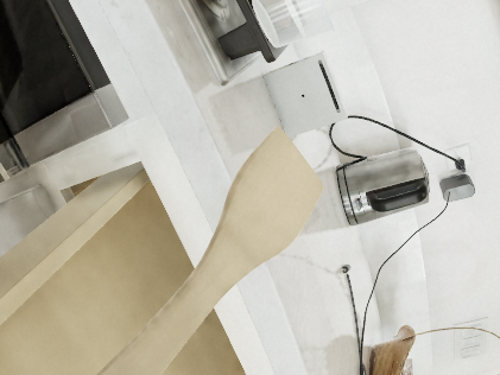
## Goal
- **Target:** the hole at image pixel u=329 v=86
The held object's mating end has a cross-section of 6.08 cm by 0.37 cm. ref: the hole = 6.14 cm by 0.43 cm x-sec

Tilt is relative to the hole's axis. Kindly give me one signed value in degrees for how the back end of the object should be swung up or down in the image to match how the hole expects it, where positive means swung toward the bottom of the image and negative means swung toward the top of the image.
-17°
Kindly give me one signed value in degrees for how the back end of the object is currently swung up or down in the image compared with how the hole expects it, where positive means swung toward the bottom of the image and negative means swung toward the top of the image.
+17°
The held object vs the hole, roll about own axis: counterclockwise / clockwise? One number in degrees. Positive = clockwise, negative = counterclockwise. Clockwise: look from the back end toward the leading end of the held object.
-16
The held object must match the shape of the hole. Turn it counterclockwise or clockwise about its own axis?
clockwise
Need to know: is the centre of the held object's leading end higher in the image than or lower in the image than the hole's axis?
lower
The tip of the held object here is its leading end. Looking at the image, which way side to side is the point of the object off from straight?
Right
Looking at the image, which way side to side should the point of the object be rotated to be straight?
Left
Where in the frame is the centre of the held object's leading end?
[302, 156]
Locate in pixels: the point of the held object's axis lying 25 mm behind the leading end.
[289, 174]
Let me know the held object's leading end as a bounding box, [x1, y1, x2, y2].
[278, 126, 324, 185]
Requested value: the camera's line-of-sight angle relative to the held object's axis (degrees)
39
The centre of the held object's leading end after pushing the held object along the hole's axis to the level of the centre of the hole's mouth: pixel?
[322, 98]
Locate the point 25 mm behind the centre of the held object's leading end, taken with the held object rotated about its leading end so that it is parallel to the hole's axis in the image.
[297, 167]
